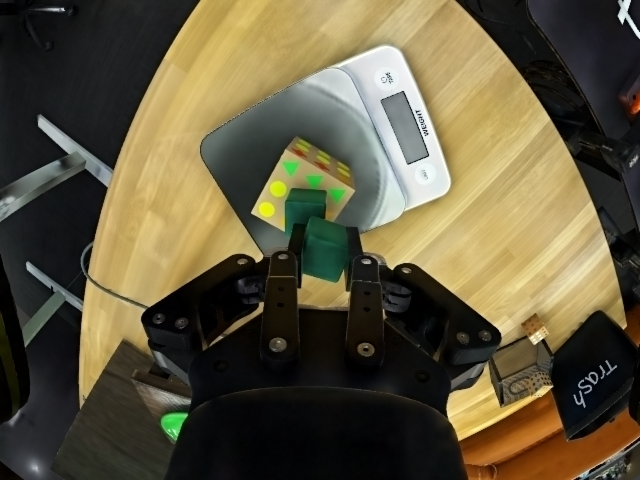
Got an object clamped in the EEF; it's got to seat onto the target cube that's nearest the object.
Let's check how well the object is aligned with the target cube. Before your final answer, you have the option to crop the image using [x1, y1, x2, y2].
[270, 170, 400, 300]
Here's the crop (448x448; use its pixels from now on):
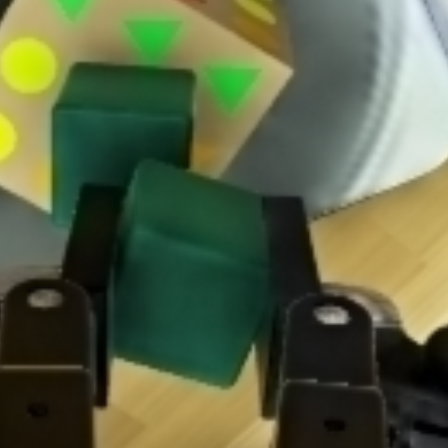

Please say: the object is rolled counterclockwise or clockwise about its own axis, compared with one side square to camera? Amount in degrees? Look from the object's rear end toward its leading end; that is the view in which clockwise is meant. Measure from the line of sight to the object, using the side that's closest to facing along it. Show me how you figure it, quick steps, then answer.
Across its leading end, its midline runs from (118, 213) to (253, 255)
Square to the camera, that would run from (115, 233) to (258, 236)
So it's rolled about 18° clockwise
Answer: clockwise, 18 degrees

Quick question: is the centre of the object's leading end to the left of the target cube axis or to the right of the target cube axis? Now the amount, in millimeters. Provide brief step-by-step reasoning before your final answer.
Leading end at (186, 234), target cube at (118, 175)
Gap along the axis ≈ 7.2 mm
Pushed straight on, it lands at (188, 215)
Its miss has a component of 75.9 px right
Scale that way ≈ 5.44 px/mm
Offset = 75.9 / 5.44 = 14.0 mm
Answer: right, 14.0 mm

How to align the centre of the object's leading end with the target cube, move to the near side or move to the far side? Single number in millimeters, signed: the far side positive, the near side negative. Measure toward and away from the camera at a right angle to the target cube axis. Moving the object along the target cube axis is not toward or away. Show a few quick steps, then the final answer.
Leading end at (186, 234), target cube at (118, 175)
Gap along the axis ≈ 7.2 mm
Pushed straight on, it lands at (188, 215)
Its miss has a component of 28.5 px to the far side
Scale that way ≈ 4.83 px/mm
Offset = 28.5 / 4.83 = 5.9 mm
Answer: -5.9

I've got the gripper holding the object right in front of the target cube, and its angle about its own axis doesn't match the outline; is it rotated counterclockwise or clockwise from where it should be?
It's rotated 16° clockwise from where it should be.

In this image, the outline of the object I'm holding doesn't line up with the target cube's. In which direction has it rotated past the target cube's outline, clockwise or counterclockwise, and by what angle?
Clockwise, 16°.

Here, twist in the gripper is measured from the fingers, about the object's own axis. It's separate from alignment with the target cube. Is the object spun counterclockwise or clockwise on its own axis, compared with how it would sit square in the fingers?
clockwise

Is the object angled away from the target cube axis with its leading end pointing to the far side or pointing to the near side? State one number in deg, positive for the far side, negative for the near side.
0
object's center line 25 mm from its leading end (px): (185, 312)
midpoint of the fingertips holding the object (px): (189, 239)
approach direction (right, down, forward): [0.06, -0.49, 0.87]
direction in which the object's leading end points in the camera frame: [0.02, -0.50, 0.87]
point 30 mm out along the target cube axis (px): (98, 258)
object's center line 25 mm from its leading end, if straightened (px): (179, 311)
